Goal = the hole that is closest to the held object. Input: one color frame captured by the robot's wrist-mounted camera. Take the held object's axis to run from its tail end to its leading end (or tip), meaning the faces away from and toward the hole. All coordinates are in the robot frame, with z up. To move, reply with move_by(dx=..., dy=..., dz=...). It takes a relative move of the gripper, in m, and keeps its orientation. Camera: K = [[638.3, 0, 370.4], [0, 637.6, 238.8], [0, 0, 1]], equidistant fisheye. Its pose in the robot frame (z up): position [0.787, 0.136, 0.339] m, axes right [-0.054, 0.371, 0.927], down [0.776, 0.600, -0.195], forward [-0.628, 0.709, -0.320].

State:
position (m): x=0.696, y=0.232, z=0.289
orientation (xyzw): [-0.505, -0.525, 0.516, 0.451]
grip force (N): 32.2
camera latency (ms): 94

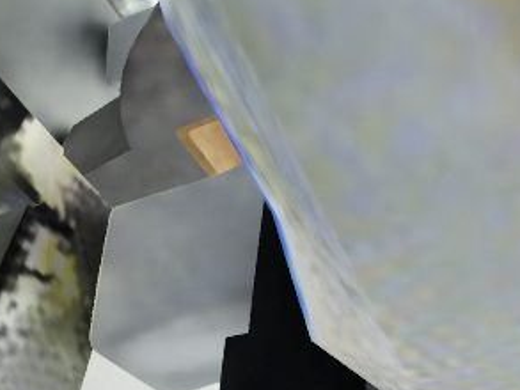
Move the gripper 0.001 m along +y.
move_by(dx=0.000, dy=0.001, dz=0.000)
